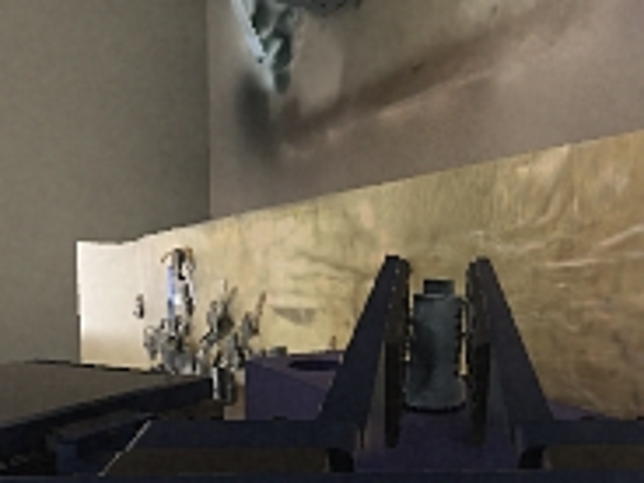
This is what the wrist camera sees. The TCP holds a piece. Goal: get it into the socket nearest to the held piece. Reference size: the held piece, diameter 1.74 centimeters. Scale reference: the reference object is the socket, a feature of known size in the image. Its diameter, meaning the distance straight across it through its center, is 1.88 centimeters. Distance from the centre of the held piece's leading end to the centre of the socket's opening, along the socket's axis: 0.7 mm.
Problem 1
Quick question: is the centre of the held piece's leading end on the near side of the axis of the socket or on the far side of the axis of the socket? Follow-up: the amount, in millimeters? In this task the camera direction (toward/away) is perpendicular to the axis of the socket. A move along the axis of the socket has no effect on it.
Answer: Can't tell exactly from this view: somewhere between 1.0 mm to the near side and 14.0 mm to the far side. A closer look or another angle would help.
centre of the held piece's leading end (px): (432, 398)
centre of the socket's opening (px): (432, 404)
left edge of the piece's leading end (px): (400, 397)
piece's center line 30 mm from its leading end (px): (438, 292)
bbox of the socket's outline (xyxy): [397, 395, 466, 414]
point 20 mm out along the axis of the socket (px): (436, 332)
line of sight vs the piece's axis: 73°
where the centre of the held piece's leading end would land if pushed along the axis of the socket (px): (432, 401)
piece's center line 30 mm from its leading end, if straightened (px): (438, 291)
